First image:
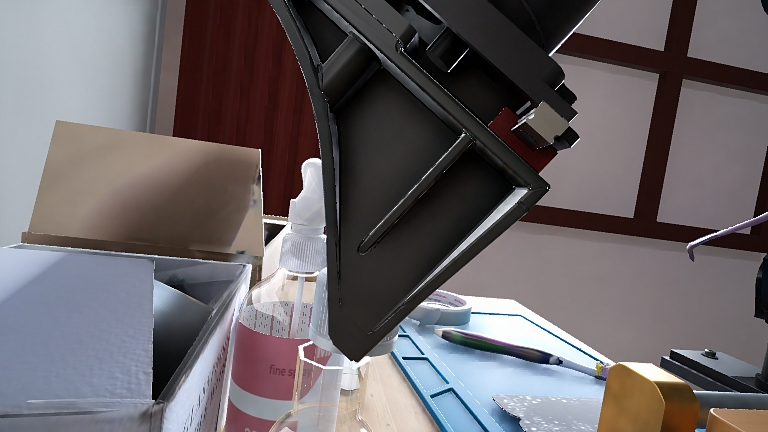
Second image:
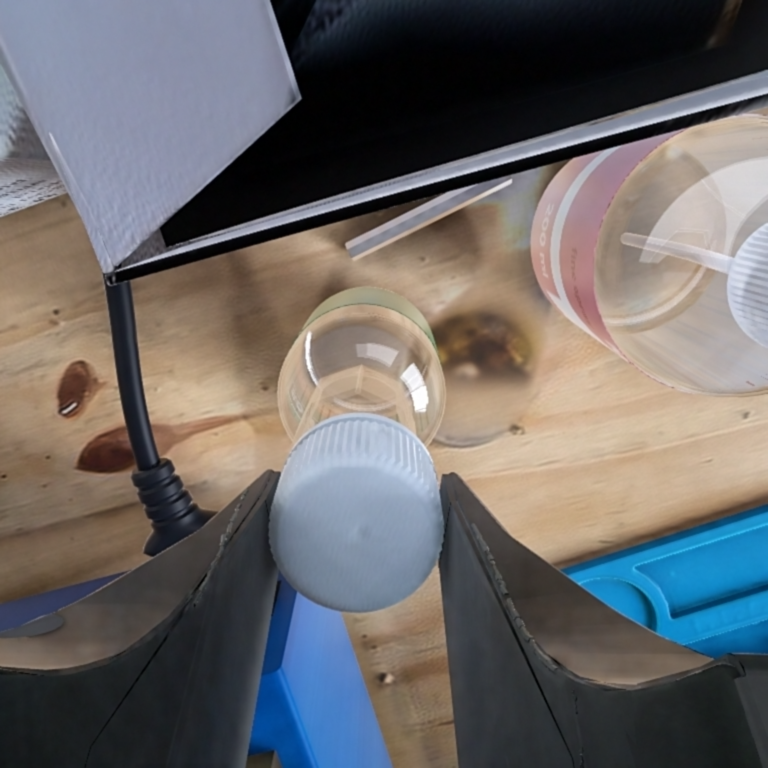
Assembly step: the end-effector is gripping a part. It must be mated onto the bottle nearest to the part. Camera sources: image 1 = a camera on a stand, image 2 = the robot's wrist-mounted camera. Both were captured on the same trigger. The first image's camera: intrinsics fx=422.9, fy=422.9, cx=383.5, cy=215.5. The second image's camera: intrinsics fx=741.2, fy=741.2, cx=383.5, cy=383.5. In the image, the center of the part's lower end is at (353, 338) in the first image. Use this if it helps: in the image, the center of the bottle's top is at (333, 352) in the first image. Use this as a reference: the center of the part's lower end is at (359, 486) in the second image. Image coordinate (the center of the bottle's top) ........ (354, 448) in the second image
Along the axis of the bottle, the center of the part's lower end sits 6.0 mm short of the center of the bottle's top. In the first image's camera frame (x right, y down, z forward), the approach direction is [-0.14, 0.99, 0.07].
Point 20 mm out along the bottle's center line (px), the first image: (340, 299)
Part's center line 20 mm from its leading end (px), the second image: (356, 530)
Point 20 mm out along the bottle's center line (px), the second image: (350, 485)
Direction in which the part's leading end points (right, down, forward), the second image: [0.00, -0.26, 0.96]
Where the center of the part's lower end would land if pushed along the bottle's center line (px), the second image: (360, 475)
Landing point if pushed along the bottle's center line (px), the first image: (350, 354)
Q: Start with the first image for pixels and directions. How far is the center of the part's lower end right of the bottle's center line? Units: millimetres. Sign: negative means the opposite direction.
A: 6.2
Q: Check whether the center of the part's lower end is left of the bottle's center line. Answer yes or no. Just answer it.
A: No
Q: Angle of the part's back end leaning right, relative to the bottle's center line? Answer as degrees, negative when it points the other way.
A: 0
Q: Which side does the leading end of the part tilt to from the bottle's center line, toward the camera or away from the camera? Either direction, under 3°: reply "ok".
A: ok
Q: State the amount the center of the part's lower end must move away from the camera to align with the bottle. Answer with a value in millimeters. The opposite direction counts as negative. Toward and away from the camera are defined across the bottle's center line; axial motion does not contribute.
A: -0.5
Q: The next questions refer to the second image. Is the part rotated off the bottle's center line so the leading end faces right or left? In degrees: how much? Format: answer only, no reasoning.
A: 0°
